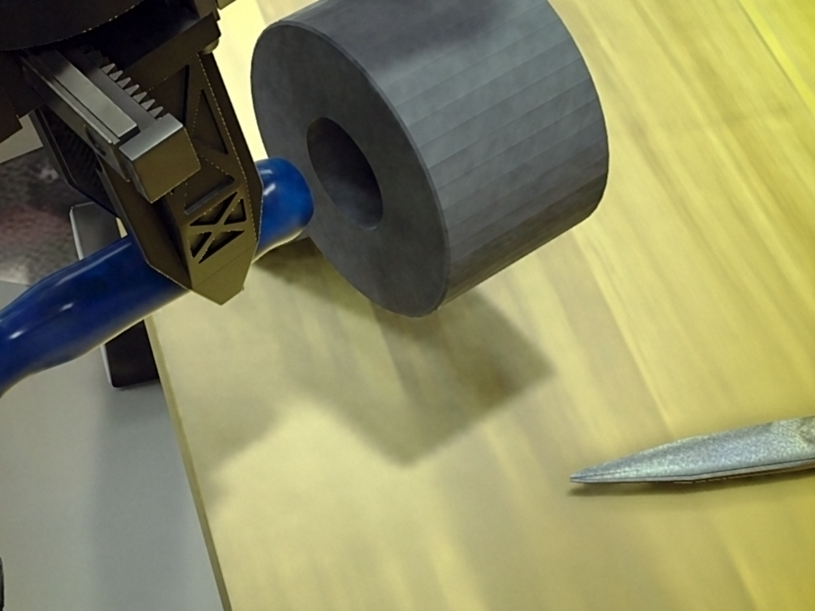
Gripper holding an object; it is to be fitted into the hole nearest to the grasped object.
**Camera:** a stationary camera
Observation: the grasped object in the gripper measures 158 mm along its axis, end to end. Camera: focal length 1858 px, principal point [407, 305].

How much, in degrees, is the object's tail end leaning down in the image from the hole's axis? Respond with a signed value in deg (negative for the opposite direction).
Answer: 0

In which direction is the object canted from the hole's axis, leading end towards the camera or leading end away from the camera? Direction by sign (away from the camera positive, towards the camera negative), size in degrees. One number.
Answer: 0

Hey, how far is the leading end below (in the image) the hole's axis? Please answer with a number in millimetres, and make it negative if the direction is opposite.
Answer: -3

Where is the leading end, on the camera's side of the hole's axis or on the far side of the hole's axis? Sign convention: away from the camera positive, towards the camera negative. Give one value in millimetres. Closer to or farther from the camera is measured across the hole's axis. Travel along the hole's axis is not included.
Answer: -2

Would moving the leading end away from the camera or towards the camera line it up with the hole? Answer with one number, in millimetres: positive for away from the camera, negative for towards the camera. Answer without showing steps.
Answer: 2

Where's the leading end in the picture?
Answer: [296, 187]

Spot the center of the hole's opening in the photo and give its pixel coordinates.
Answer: [344, 173]

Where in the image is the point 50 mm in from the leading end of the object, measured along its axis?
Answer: [101, 296]

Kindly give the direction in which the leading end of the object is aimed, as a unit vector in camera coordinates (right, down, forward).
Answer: [0.78, -0.48, 0.40]

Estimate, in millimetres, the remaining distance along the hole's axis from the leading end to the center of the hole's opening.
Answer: 13 mm

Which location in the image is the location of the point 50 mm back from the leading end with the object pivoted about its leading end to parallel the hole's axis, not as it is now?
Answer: [101, 294]

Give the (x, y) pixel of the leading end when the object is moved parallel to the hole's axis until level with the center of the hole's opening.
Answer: [342, 161]

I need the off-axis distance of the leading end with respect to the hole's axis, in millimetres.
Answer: 3 mm
